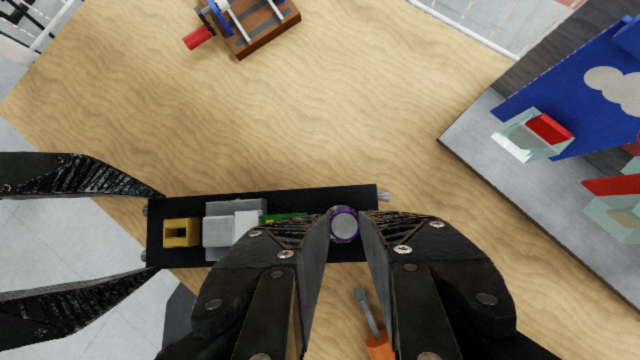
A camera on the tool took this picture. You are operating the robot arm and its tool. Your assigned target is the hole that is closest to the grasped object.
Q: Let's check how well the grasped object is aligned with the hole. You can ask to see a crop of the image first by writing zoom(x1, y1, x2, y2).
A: zoom(300, 170, 400, 270)
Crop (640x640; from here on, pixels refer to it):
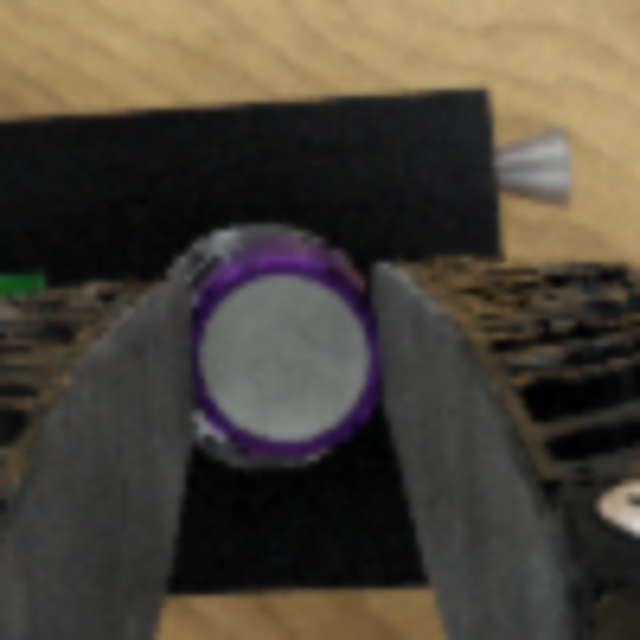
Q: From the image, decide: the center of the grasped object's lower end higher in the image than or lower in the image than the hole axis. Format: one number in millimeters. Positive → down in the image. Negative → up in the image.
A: -1.5
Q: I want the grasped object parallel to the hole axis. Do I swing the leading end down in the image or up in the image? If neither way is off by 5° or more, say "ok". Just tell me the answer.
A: Down
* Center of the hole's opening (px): (262, 346)
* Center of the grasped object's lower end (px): (284, 332)
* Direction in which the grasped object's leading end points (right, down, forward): [0.10, -0.06, 0.99]
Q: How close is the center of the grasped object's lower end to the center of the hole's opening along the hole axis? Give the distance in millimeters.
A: Can't tell exactly from nearly end-on: roughly 0 to 15 mm. A side view would help.
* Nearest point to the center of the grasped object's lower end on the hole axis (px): (262, 347)
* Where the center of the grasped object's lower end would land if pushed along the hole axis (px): (284, 330)
